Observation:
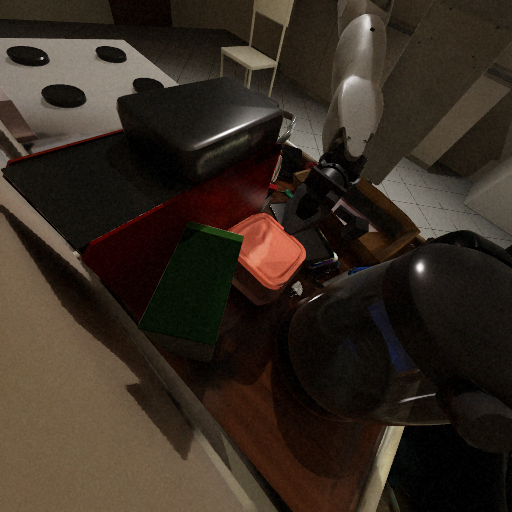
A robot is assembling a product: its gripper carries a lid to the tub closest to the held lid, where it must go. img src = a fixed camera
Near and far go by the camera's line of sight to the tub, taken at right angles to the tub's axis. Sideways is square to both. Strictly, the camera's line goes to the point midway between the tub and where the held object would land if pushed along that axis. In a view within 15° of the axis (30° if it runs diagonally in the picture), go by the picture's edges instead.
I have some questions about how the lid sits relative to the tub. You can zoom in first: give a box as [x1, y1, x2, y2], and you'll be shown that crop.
[190, 160, 360, 330]
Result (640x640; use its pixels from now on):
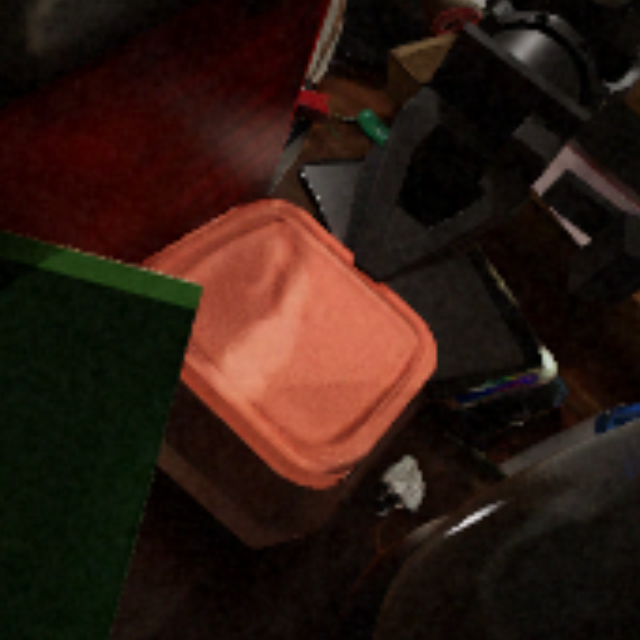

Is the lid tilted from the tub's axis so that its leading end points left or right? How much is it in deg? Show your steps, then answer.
Leading end at (288, 331)
10 mm back along its center line: (301, 315)
If it were straight, that would be at (295, 316)
The difference has a component of 4.6 px right
At about 2.67 px/mm, that's 4.6 / 2.67 = 1.7 mm
Its top leans asin(1.7 / 10) = 10° that way, so its leading end points left
=> 10 degrees left

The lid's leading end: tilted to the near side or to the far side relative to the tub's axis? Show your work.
Leading end at (288, 331)
10 mm back along its center line: (301, 315)
If it were straight, that would be at (295, 316)
The difference has a component of 3.5 px to the far side
At about 2.1 px/mm, that's 3.5 / 2.1 = 1.7 mm
Its top leans asin(1.7 / 10) = 10° that way, so its leading end points to the near side
=> near side

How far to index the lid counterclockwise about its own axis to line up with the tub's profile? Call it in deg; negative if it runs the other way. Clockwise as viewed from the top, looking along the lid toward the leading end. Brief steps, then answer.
Across its leading end, its midline runs from (191, 239) to (389, 426)
Matched to the tub, that would run from (191, 239) to (389, 426)
So it's rolled about 0°
=> 0

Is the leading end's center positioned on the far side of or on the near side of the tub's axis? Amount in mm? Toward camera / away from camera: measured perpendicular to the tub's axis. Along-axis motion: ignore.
12.7 mm to the far side

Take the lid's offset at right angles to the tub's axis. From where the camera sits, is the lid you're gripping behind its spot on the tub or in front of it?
Behind

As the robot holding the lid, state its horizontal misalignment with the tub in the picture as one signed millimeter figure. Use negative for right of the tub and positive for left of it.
+5.2 mm

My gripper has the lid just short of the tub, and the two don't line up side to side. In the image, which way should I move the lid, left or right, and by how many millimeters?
Right, 5.2 mm

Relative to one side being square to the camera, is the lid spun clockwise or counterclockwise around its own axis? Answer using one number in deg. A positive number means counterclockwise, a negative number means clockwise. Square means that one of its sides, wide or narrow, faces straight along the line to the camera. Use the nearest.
-7

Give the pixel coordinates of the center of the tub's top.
(278, 384)

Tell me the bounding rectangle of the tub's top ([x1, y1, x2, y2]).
[96, 245, 441, 560]

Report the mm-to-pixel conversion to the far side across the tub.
2.1

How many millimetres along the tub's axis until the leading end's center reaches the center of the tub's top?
Hard to tell from this far: probably 0 to 26 mm. A closer look would help.

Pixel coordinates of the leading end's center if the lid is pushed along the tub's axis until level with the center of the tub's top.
(277, 354)
